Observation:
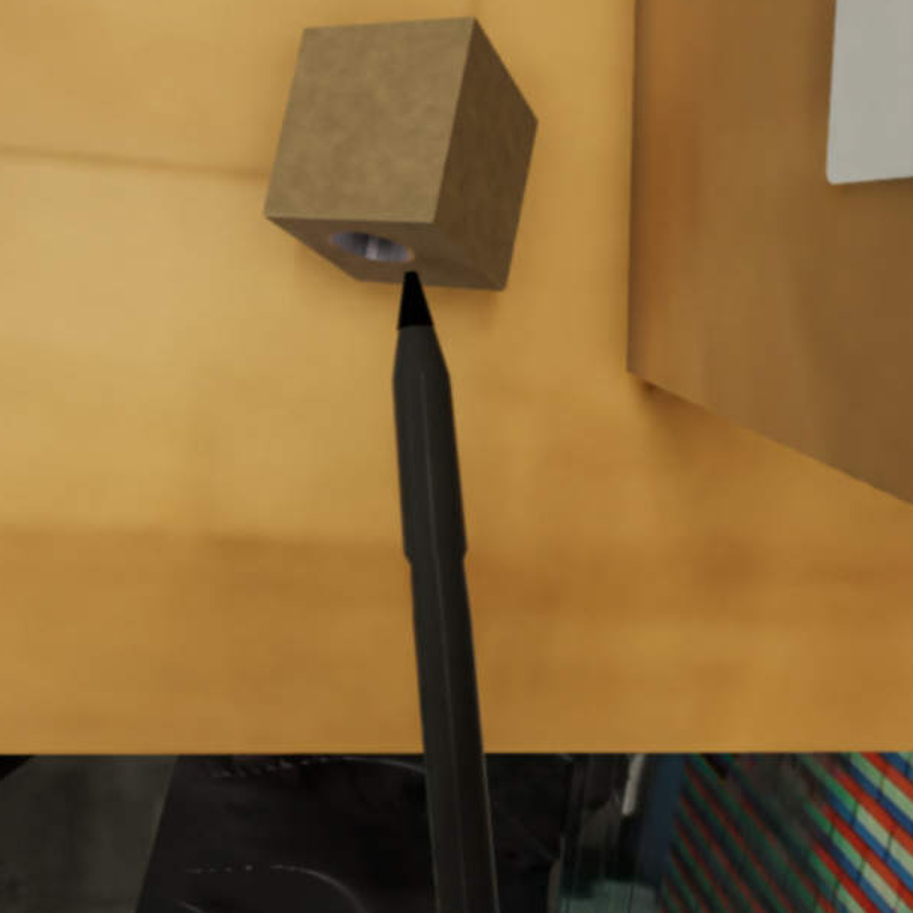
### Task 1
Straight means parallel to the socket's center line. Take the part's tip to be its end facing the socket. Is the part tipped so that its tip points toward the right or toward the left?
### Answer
Its tip points toward the left.
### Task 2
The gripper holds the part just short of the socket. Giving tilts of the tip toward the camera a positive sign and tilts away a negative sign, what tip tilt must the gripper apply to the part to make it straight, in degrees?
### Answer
-1.7°
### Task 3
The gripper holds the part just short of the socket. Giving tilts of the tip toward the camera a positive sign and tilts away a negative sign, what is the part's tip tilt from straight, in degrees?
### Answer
+1.7°
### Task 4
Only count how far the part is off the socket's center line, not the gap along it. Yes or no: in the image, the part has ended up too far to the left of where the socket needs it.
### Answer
No
